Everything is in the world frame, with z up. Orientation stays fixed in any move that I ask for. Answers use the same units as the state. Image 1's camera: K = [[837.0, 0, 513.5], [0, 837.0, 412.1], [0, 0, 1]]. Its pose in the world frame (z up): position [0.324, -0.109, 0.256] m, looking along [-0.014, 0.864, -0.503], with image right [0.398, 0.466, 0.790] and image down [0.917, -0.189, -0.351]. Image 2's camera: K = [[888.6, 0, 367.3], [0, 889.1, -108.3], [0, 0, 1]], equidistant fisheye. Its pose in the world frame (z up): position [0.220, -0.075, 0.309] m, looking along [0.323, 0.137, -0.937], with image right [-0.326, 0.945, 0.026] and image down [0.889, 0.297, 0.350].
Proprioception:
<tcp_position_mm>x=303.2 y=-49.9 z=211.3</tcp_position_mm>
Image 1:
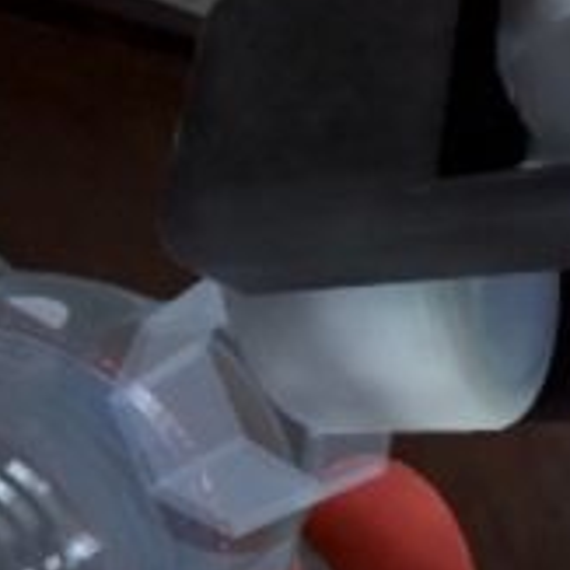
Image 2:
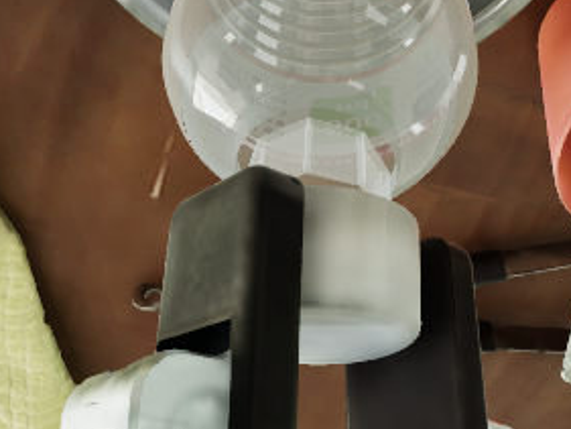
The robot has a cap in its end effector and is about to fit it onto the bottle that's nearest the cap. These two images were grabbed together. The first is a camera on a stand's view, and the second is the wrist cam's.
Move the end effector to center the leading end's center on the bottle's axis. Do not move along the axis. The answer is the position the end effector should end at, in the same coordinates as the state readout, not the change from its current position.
x=310.5 y=-48.0 z=211.3
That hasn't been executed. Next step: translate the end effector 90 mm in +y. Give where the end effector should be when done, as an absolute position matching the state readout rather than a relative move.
x=303.2 y=40.1 z=211.3
